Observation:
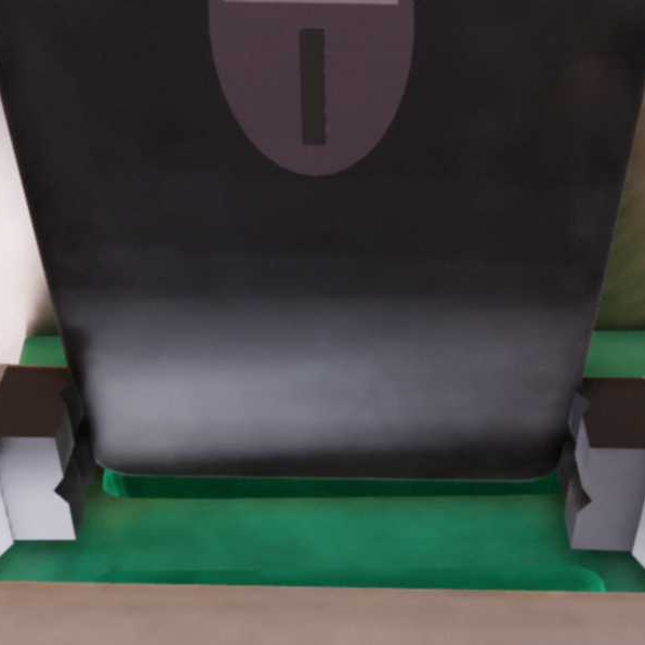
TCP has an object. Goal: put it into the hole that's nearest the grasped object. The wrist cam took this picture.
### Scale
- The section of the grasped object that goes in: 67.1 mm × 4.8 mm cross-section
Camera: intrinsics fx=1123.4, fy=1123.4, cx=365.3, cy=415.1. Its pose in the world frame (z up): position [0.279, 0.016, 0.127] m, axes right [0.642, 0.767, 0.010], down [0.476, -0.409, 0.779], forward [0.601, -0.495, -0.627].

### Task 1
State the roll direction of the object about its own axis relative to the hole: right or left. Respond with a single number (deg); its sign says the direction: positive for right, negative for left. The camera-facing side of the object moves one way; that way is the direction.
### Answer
-1
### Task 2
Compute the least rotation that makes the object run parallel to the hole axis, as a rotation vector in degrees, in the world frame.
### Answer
[3, 3, 1]
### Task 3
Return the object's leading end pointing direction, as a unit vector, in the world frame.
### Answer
[0.76, -0.65, 0.07]
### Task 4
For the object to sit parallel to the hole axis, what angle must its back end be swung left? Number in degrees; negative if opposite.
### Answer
1
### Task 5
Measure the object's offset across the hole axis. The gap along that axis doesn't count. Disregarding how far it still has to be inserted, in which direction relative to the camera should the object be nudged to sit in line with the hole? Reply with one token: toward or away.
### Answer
away
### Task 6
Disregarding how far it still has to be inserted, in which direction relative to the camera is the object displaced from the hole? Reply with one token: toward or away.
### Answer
toward
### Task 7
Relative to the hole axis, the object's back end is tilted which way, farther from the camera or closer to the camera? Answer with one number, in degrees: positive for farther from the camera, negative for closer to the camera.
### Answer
4
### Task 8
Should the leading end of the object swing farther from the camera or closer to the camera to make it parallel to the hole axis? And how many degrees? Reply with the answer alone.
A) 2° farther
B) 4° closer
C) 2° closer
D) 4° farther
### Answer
D
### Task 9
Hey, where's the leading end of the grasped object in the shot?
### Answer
x=328, y=472
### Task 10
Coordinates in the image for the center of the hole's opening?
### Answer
x=345, y=470
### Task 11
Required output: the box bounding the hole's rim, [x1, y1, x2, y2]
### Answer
[102, 441, 584, 498]
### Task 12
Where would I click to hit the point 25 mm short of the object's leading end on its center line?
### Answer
x=326, y=346
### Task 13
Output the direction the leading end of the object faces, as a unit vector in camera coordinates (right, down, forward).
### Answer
[-0.01, 0.68, 0.73]
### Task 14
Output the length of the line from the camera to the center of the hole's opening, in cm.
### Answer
16.8 cm
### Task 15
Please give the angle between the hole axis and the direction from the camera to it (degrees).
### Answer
36
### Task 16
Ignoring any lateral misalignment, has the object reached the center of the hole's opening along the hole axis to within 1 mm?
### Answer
No
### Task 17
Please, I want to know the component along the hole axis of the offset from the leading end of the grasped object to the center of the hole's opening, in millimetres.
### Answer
5
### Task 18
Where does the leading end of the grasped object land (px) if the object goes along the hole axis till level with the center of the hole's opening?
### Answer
x=329, y=493
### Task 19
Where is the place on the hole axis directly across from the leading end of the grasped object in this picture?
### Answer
x=344, y=449
